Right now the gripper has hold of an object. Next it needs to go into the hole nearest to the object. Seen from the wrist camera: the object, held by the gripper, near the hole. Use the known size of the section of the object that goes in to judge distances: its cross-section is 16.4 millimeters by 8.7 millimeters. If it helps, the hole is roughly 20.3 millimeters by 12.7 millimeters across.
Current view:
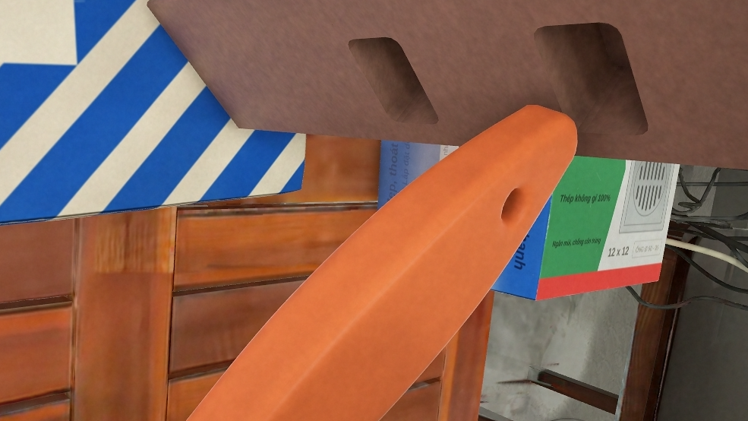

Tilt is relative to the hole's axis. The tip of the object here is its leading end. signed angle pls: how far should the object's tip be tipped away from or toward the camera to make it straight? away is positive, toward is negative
+5.8°
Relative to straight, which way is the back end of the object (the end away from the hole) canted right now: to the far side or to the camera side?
Far side
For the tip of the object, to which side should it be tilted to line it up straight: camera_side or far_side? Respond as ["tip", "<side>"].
["tip", "far_side"]
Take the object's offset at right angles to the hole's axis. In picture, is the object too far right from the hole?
No
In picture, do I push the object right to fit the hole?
Yes
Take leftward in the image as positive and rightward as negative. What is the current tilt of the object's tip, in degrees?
-8.4°
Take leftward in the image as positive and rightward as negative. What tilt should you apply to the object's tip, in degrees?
8.4°
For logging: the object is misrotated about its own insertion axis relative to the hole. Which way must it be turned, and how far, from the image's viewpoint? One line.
counterclockwise 10.3 degrees
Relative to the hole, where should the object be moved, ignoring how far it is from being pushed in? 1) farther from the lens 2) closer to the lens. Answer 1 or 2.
2
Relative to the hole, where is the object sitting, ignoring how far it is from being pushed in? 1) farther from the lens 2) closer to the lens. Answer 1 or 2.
1
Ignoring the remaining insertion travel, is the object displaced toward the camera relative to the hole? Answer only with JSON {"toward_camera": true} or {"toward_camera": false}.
{"toward_camera": false}
